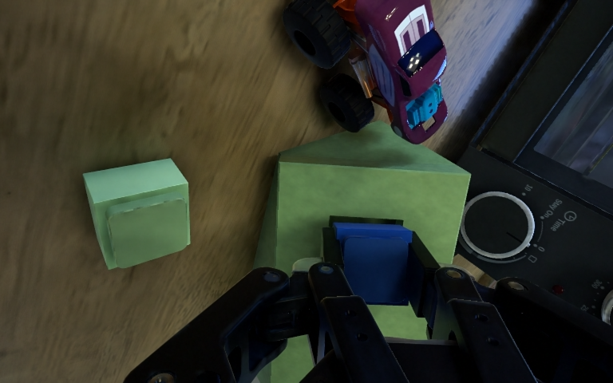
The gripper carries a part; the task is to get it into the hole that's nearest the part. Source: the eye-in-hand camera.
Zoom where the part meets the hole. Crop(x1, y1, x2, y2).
crop(320, 190, 450, 320)
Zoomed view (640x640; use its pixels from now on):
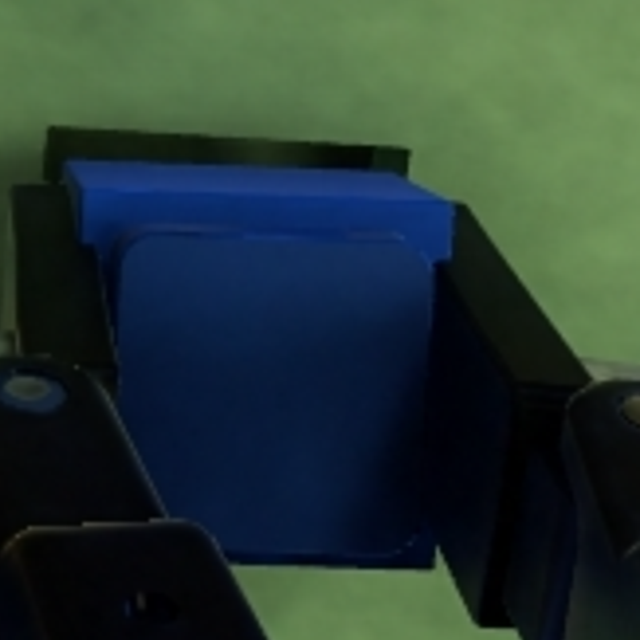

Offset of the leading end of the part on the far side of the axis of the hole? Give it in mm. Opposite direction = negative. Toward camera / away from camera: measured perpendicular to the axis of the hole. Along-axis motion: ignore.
0

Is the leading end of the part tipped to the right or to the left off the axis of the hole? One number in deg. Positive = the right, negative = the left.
-5.7

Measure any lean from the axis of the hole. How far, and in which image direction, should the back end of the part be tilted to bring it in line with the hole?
5.7° to the left

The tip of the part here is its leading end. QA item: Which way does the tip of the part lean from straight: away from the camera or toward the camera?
The tip leans 14.7° away from the camera.

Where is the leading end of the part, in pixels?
[220, 331]

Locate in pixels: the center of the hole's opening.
[208, 302]

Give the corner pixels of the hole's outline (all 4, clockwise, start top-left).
[47, 125], [411, 147], [360, 467], [17, 447]

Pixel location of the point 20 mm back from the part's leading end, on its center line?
[261, 383]

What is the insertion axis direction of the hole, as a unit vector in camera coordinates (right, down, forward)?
[0.00, -0.31, 0.95]

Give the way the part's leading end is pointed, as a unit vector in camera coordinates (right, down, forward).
[-0.01, -0.04, 1.00]

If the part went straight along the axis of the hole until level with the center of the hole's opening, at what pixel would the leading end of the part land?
[210, 300]

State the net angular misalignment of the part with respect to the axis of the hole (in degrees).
15.7 degrees
